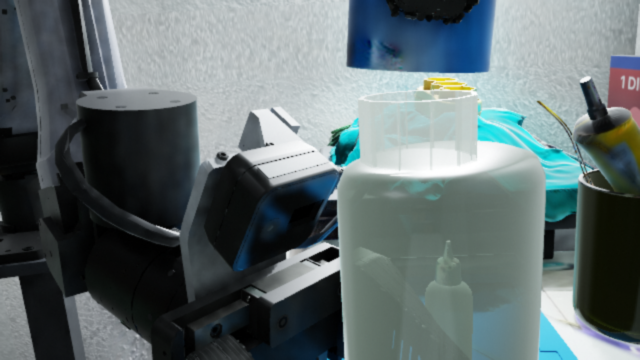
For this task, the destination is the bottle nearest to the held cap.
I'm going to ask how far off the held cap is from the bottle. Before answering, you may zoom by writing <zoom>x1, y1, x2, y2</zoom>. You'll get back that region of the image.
<zoom>270, 0, 520, 250</zoom>
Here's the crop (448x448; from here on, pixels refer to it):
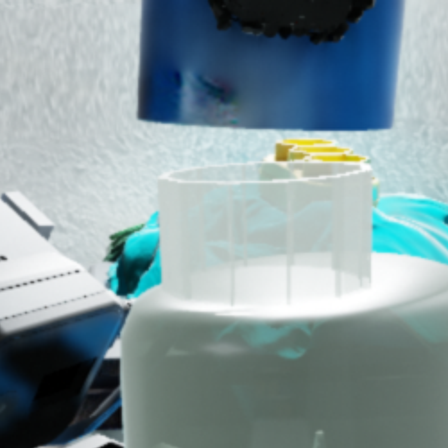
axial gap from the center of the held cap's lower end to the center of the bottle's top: 7.3 mm
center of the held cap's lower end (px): (262, 122)
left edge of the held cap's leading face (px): (137, 118)
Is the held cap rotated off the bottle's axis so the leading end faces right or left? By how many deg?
left, 5°
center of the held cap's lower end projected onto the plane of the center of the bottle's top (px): (262, 170)
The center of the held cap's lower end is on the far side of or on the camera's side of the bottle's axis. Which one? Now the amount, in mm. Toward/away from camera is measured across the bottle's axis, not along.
Unclear from this view: somewhere between 8.0 mm to the camera's side and 4.0 mm to the far side. A closer look or another angle would help.
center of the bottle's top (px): (263, 170)
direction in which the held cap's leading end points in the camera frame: [-0.03, 0.97, 0.25]
